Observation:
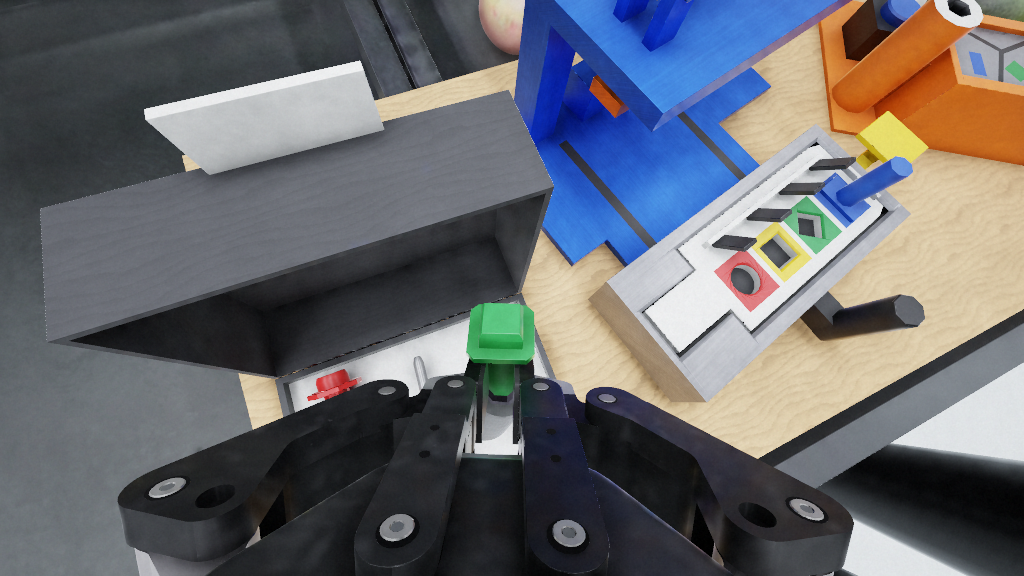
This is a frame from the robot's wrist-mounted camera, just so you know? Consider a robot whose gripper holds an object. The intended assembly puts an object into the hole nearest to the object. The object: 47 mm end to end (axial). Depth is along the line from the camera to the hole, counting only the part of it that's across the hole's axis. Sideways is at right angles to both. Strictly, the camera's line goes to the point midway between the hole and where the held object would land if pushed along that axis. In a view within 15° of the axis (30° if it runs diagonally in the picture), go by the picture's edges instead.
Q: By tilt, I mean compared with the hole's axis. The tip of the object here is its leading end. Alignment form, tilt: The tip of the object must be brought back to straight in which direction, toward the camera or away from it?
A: The tip must be brought back 2° away from the camera.

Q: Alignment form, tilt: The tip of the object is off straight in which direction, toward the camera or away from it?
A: The tip is off straight by 2° toward the camera.

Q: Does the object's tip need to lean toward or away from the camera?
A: It needs to lean away from the camera.

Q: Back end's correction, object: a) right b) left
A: a

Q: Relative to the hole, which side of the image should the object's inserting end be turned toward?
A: Left
